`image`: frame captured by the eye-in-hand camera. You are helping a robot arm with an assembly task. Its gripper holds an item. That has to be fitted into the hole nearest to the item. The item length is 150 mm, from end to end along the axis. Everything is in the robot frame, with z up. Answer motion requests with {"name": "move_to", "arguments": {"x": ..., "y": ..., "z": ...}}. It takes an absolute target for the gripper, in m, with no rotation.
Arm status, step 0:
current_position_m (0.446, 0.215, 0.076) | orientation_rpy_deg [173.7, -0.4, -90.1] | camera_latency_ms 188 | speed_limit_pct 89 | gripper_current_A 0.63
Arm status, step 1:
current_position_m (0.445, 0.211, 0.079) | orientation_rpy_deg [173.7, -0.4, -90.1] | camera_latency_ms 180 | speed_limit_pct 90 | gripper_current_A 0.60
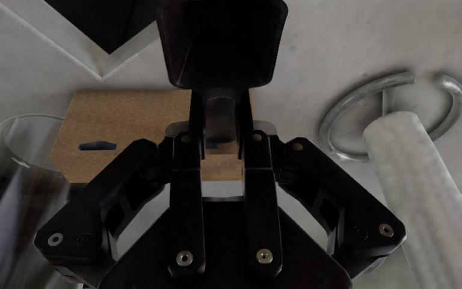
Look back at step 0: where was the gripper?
(0.446, 0.215, 0.076)
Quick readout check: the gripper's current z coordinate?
0.079 m
